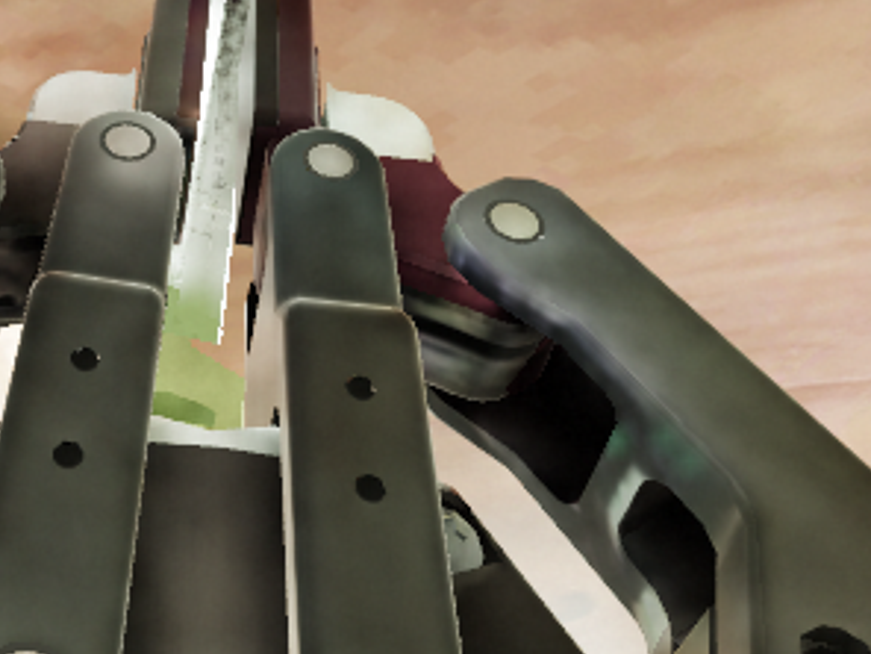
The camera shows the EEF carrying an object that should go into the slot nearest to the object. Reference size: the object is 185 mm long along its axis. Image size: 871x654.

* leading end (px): (173, 333)
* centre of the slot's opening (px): (163, 405)
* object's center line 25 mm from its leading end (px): (182, 274)
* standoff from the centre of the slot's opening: 22.5 mm
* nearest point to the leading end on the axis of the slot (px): (172, 333)
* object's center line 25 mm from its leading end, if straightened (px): (185, 243)
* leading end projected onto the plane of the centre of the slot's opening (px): (163, 404)
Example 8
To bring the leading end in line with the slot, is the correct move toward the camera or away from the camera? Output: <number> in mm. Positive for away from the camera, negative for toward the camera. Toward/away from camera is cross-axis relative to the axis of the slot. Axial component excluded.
-0.1
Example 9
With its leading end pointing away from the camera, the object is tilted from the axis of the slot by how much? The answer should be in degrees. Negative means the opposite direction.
+15
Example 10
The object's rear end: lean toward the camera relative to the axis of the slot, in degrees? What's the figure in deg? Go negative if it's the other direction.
+15
